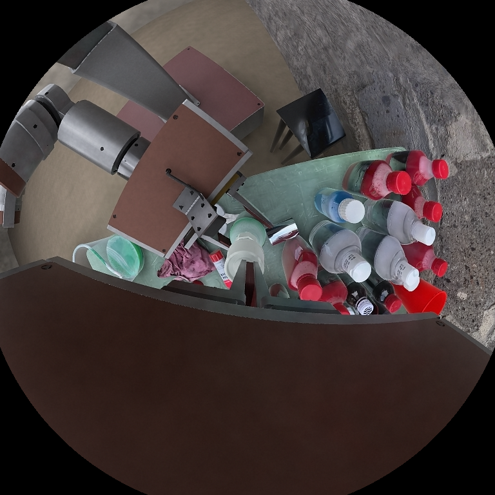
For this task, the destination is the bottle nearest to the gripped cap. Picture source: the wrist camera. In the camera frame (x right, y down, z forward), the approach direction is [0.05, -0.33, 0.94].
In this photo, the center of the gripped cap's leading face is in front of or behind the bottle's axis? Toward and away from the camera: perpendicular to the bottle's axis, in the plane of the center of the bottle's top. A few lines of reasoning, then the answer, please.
Leading end at (245, 255), bottle at (245, 248)
Gap along the axis ≈ 28.3 mm
Pushed straight on, it lands at (247, 244)
Its miss has a component of 3.9 px toward the viewer
Scale that way ≈ 0.94 px/mm
Offset = 3.9 / 0.94 = 4.1 mm
Answer: in front
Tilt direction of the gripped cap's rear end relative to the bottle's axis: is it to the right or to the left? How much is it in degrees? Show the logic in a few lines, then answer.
Leading end at (245, 255)
10 mm back along its center line: (245, 260)
If it were straight, that would be at (245, 260)
The difference has a component of 0.2 px to the right
At about 1.25 px/mm, that's 0.2 / 1.25 = 0.2 mm
Its rear end leans asin(0.2 / 10) = 1° that way, so its leading end points to the left
Answer: 1° right
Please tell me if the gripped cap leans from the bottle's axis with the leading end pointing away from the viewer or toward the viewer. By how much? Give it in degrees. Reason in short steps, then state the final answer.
Leading end at (245, 255)
10 mm back along its center line: (245, 260)
If it were straight, that would be at (245, 260)
The difference has a component of 0.1 px away from the viewer
At about 1.14 px/mm, that's 0.1 / 1.14 = 0.1 mm
Its rear end leans asin(0.1 / 10) = 1° that way, so its leading end points toward the viewer
Answer: 1° toward
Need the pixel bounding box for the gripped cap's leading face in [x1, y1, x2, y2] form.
[227, 238, 264, 271]
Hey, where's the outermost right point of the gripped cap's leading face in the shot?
(263, 258)
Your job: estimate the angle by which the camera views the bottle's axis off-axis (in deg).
20
